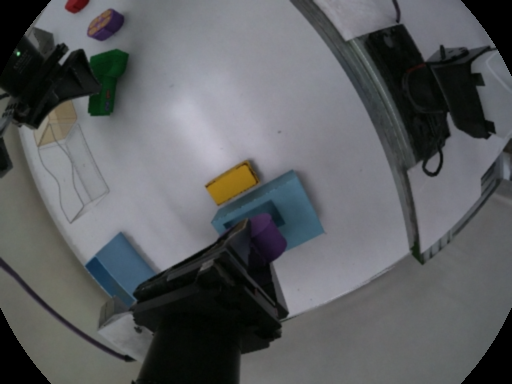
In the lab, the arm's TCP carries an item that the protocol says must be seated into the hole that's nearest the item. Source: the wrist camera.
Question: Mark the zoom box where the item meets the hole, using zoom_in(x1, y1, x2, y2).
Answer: zoom_in(190, 170, 300, 280)
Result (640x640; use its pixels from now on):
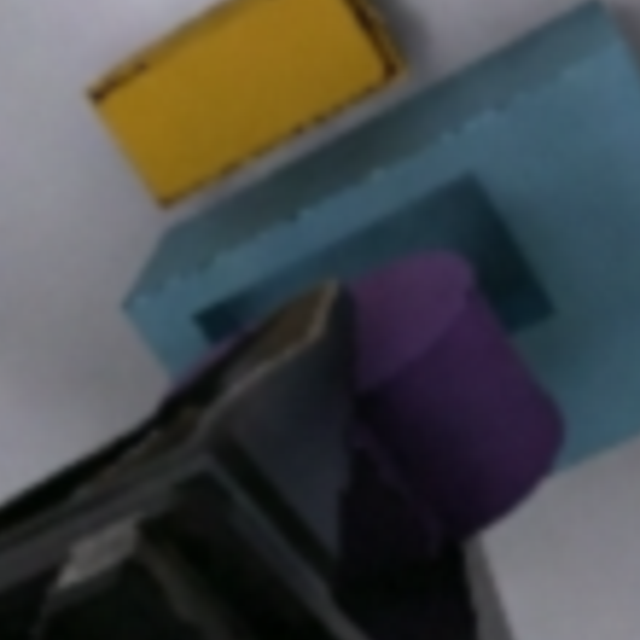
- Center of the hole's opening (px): (371, 315)
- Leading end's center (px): (369, 359)
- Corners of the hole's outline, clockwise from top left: (190, 315), (472, 169), (557, 312), (282, 442)
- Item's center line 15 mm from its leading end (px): (355, 409)
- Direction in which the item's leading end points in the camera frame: [0.15, -0.40, 0.90]
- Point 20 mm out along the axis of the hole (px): (364, 364)
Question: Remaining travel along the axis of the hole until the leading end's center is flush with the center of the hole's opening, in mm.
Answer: Unclear at this size: about 16 to 40 mm. A closer look would help.
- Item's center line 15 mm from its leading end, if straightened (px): (363, 403)
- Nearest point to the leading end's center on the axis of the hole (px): (361, 387)
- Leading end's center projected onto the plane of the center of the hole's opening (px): (378, 289)
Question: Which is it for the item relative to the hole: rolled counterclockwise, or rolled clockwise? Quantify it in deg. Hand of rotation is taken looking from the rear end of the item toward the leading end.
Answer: 0°
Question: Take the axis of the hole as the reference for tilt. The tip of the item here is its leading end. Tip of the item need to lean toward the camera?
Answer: No
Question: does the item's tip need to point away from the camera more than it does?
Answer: yes
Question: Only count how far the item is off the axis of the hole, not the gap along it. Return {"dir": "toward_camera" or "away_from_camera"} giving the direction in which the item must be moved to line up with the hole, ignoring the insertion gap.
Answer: {"dir": "away_from_camera"}
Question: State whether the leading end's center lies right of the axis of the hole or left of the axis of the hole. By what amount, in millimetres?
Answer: Right, 0.7 mm
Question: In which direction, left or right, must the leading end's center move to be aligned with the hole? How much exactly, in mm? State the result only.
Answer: Left, 0.7 mm
